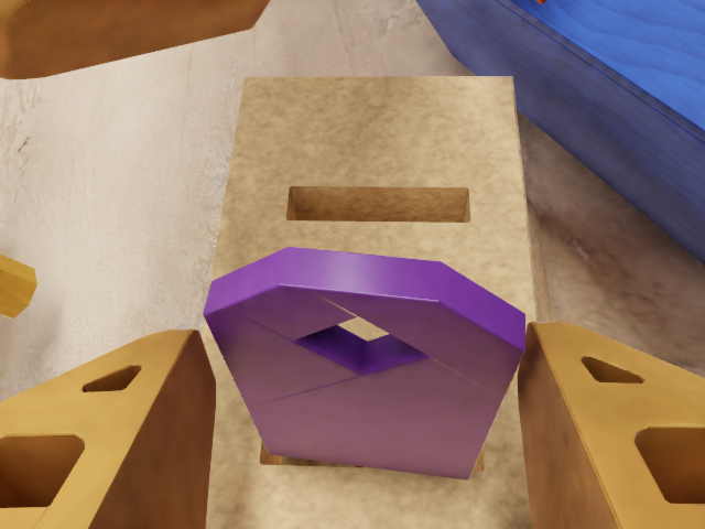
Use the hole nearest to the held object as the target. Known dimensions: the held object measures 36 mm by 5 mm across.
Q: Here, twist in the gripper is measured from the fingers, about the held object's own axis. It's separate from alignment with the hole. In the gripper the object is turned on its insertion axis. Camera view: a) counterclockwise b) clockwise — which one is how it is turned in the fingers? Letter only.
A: b

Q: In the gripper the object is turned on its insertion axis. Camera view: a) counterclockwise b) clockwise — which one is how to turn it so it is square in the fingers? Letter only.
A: a

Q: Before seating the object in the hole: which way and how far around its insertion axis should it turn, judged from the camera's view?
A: counterclockwise 5°

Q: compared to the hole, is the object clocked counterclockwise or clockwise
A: clockwise

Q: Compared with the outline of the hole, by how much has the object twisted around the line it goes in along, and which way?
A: Clockwise, 5°.

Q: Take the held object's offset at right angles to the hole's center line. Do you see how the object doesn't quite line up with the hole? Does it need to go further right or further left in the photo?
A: It needs to go further right.

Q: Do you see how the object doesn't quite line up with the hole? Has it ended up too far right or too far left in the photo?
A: It's ended up too far left.

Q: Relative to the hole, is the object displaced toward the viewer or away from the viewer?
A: Toward the viewer

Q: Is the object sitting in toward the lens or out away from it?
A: in
